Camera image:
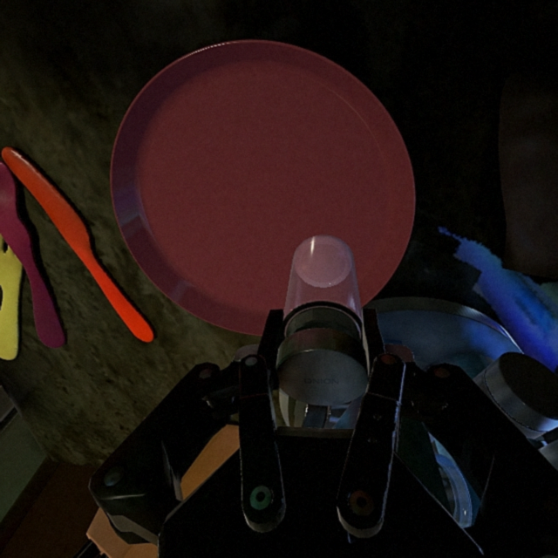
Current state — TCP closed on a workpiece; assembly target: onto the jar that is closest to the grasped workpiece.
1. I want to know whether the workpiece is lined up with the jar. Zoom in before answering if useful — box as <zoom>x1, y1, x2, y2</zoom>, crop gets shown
<zoom>230, 280, 380, 430</zoom>
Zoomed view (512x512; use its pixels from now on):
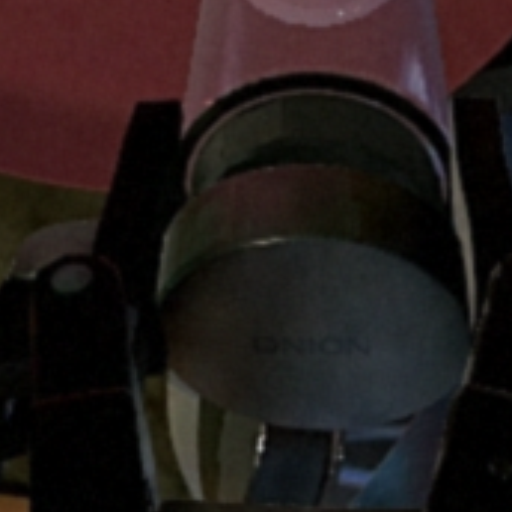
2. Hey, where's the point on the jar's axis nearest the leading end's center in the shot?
(313, 252)
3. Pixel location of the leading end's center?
(311, 268)
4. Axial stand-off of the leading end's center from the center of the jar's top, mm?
3.2 mm
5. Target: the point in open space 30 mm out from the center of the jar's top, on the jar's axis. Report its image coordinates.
(311, 408)
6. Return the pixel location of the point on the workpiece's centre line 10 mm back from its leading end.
(310, 326)
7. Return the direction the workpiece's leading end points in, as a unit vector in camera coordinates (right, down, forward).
[0.11, -0.62, 0.77]
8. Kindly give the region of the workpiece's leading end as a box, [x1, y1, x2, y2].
[162, 162, 467, 358]
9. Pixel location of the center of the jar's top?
(313, 236)
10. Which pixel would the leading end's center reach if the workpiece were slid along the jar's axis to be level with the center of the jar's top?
(311, 252)
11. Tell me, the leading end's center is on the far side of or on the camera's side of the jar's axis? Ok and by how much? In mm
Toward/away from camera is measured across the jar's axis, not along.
3.1 mm to the far side
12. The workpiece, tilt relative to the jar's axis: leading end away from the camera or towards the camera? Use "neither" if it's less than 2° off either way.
towards
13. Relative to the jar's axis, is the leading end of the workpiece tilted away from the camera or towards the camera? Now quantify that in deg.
6° towards
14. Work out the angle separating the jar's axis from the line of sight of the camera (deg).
44
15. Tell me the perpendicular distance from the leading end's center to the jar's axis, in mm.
3.1
